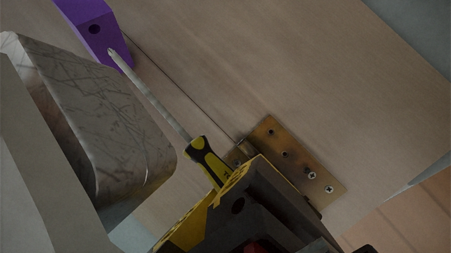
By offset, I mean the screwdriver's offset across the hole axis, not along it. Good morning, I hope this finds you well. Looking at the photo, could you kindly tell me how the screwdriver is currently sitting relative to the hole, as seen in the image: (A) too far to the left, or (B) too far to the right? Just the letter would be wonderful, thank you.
A
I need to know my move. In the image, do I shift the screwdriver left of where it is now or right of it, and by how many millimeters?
Right of it, 1.8 mm
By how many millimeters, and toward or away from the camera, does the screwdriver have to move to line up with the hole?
1.9 mm toward the camera.
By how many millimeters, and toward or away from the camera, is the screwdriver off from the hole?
1.9 mm away from the camera.
